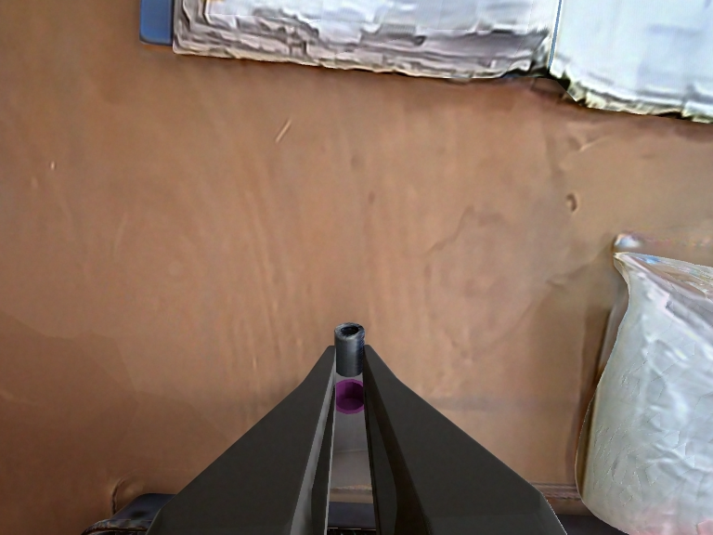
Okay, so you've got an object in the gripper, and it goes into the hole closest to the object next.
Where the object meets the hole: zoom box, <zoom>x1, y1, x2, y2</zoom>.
<zoom>270, 320, 430, 480</zoom>
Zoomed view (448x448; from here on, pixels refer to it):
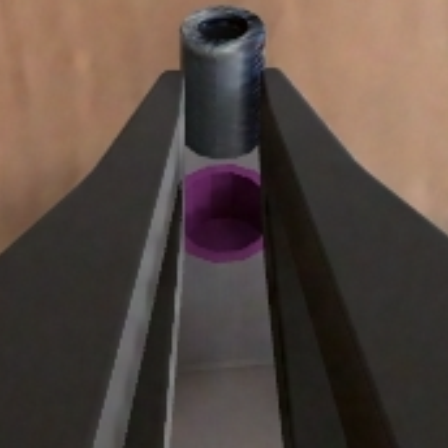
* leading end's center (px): (222, 133)
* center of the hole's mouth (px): (224, 209)
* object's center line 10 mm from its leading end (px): (222, 76)
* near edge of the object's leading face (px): (222, 162)
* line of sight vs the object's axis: 52°
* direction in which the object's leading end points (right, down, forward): [-0.01, 0.95, 0.30]
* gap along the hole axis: 20.4 mm
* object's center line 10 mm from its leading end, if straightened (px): (222, 80)
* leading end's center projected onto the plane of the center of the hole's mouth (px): (222, 229)
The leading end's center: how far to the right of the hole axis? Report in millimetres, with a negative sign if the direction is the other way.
-0.3
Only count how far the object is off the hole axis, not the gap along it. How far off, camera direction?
3.8 mm too close to the camera.
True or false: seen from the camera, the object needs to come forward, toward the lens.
False
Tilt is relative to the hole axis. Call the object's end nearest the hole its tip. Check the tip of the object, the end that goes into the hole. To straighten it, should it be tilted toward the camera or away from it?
Away from it
